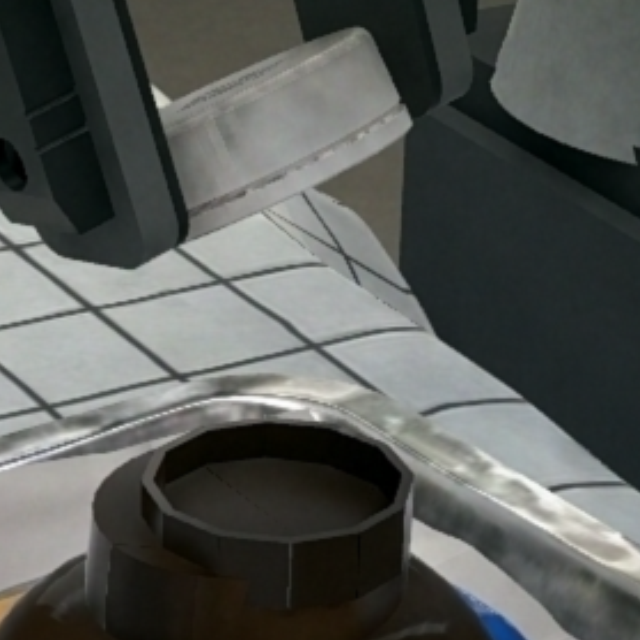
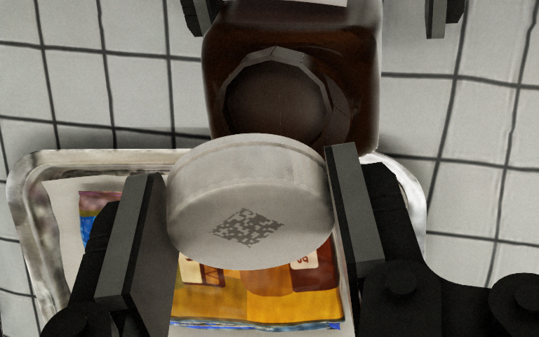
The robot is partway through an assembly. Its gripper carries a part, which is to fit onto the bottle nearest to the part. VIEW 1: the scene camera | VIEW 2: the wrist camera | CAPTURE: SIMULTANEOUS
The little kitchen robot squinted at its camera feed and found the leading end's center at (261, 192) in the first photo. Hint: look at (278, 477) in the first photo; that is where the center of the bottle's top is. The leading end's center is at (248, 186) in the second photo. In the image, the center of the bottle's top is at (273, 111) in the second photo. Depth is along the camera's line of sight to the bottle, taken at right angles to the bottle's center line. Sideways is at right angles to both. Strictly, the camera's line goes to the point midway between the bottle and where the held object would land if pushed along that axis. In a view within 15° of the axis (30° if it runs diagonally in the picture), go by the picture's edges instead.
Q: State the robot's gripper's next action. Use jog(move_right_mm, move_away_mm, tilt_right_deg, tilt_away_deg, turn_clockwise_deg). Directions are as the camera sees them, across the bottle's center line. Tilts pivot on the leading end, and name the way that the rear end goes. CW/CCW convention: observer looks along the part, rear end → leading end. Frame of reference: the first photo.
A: jog(2.9, -4.6, 25, -16, 0)
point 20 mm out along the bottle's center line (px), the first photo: (282, 326)
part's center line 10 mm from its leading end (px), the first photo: (226, 114)
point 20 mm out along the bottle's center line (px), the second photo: (260, 139)
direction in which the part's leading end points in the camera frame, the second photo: [-0.08, -0.79, 0.61]
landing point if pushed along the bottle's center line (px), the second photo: (273, 129)
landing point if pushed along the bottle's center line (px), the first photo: (255, 459)
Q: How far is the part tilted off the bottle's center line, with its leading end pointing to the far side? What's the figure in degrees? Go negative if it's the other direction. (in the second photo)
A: -19.7
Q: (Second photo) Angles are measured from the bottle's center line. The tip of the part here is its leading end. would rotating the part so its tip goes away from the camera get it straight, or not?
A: yes
